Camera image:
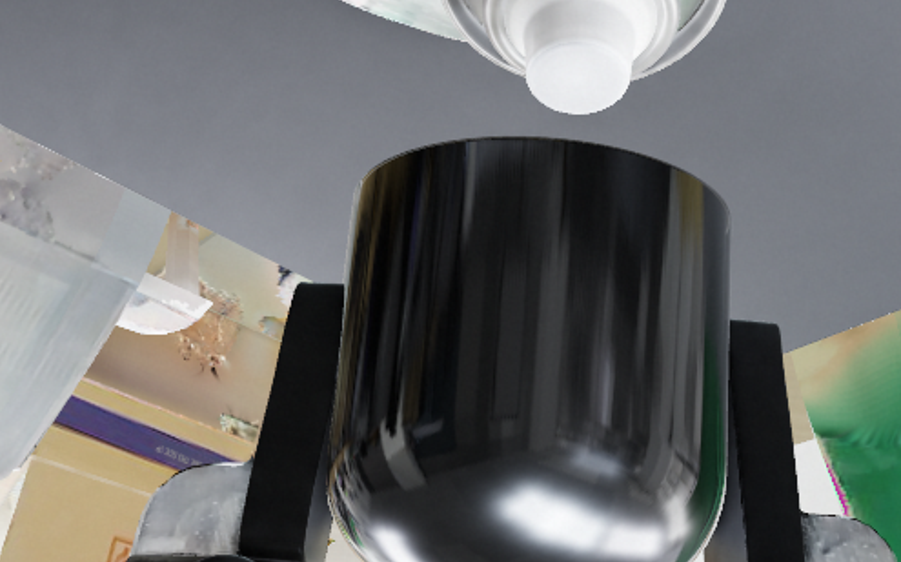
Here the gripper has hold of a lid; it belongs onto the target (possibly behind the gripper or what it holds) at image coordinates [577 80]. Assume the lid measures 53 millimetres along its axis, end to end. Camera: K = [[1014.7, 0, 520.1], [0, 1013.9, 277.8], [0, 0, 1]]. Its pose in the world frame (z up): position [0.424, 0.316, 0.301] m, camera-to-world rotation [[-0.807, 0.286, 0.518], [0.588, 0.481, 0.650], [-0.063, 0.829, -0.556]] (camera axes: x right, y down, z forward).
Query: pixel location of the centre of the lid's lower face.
(541, 220)

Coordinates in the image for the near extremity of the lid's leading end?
(542, 135)

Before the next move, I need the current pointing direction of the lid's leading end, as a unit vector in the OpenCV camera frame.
[0.07, -0.94, 0.32]

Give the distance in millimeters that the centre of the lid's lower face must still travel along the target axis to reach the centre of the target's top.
28.4 mm

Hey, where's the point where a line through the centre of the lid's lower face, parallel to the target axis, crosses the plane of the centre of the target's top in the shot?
(550, 76)

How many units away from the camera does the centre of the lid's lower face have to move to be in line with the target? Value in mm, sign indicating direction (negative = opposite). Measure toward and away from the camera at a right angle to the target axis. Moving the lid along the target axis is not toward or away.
+0.8

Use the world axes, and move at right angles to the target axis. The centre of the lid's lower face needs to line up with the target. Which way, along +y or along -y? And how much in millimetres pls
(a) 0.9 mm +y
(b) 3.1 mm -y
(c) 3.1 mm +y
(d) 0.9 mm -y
c

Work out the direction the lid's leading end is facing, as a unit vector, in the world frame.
[-0.16, -0.20, -0.97]

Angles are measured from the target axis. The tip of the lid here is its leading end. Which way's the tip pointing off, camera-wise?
Toward the camera.

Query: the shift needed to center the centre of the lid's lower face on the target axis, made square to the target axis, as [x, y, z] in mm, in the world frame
[-2.9, 3.1, 0.0]

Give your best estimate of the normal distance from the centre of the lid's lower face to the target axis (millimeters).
4.3 mm
